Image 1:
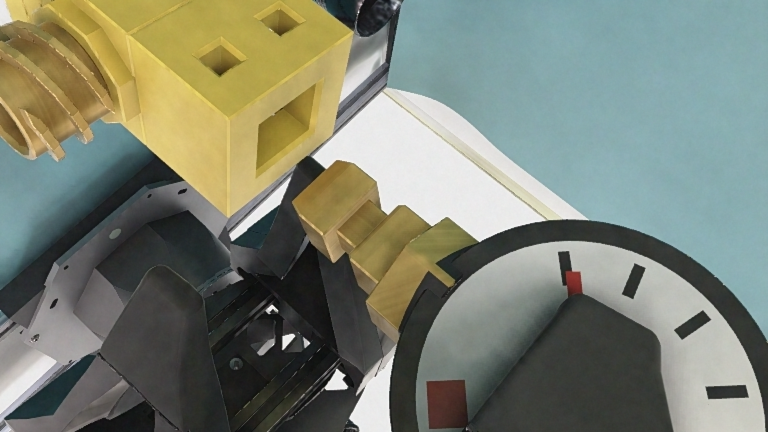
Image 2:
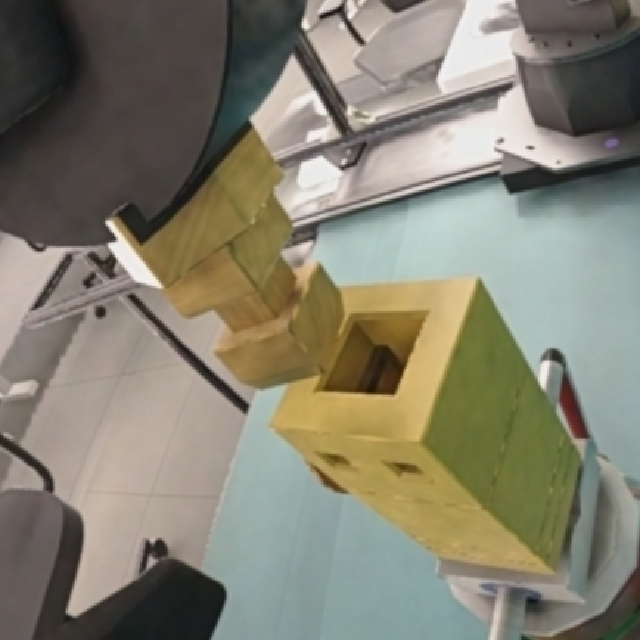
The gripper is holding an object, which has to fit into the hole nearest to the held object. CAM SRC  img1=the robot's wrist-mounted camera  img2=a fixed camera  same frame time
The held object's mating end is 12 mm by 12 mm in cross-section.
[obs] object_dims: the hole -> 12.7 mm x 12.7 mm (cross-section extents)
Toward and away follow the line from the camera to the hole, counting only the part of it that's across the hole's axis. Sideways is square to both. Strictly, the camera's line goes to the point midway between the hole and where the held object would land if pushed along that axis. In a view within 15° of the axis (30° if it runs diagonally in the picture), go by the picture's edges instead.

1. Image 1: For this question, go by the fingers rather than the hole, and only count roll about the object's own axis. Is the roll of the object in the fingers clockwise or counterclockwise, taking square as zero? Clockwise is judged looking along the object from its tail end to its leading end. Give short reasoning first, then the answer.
Across its leading end, its midline runs from [294, 216] to [342, 171]
Square in the fingers, that would run from [294, 214] to [343, 173]
So it's rolled about 8° counterclockwise
So: counterclockwise
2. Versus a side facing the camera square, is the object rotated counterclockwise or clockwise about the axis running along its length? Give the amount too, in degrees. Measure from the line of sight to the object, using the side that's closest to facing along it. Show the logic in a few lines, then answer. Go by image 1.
Across its leading end, its midline runs from [294, 216] to [342, 171]
Square to the camera, that would run from [297, 219] to [341, 168]
So it's rolled about 14° clockwise
So: clockwise, 14°
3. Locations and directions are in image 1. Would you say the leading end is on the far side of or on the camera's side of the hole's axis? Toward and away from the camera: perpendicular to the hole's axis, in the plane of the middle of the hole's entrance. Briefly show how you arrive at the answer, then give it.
Image 1: leading end at [319, 193], hole at [289, 128]
Image 2: leading end at [303, 353], hole at [370, 351]
Let g be the gap along the axis, d the offset away from image 1's camera, and s the offset downward in image 1
s ≈ 4.9 mm
In image 1 it looks 10.3 mm out along the axis: 0.92 g + 0.38 d - 0.01 s = 10.3
In image 2 it looks 5.2 mm out along the axis: 0.77 g - 0.59 d + 0.25 s = 5.2
Solving: g = 9.1 mm, d = 5.2 mm
So: far side
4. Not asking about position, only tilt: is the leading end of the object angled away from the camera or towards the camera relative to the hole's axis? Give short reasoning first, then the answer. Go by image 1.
If it were straight, the object would be seen about 73° from end-on
It's seen about 65° from end-on
Its tail end leans 73 - 65 = 8° towards the camera, so its leading end points away from the camera
So: away
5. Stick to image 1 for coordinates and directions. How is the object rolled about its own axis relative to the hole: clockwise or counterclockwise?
counterclockwise
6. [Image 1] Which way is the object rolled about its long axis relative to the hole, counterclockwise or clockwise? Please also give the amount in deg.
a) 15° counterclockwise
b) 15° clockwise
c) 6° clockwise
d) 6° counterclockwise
a
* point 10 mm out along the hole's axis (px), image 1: [335, 167]
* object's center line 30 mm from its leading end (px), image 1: [459, 312]
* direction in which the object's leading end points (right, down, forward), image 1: [-0.73, -0.60, 0.33]
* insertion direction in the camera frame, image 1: [-0.75, -0.62, 0.21]
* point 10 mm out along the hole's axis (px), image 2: [331, 304]
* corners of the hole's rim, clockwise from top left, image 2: [351, 315], [425, 313], [393, 394], [316, 390]
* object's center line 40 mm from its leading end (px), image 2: [104, 73]
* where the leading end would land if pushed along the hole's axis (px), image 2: [342, 394]
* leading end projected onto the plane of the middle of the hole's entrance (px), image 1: [278, 159]
